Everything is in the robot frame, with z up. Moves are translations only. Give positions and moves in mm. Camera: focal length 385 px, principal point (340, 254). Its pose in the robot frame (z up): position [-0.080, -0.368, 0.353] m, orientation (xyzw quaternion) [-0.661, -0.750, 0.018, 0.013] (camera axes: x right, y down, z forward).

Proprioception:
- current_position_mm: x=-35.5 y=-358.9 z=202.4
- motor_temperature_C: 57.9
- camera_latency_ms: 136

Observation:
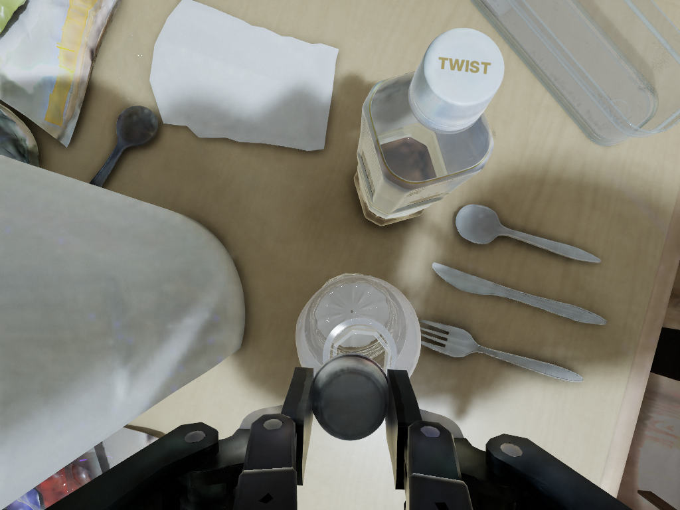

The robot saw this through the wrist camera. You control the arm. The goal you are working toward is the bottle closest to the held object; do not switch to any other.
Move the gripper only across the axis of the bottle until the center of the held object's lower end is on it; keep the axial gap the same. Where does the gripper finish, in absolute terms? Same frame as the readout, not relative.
x=-46.1 y=-355.6 z=202.4

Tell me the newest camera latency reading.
136 ms
